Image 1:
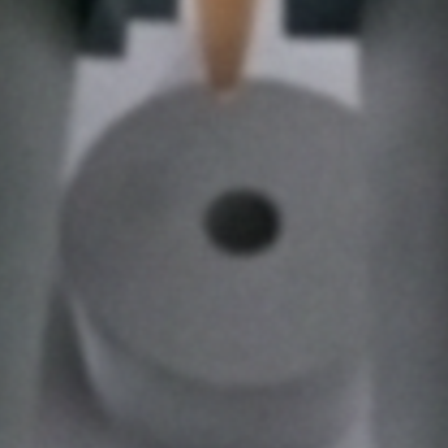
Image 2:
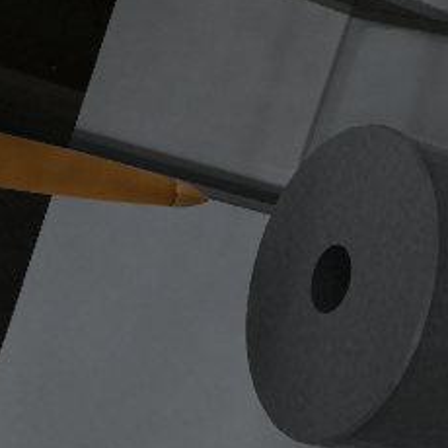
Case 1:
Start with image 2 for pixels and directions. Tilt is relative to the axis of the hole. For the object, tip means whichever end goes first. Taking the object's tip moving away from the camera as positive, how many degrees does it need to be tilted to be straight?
-3°
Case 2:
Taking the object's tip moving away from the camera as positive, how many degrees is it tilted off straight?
3°
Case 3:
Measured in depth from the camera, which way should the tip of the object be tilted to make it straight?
Toward the camera
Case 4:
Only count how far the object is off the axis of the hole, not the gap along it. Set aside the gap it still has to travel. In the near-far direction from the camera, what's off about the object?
It's too far from the camera.
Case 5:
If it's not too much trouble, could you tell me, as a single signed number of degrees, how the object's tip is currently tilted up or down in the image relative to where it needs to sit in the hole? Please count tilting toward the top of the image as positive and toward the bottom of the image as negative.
+5°
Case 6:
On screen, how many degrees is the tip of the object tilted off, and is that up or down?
5°, up
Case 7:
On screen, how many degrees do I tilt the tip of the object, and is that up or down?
5°, down
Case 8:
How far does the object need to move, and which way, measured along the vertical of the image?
6 mm toward the bottom
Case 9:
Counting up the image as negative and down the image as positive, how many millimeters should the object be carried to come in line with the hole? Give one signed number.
+6 mm
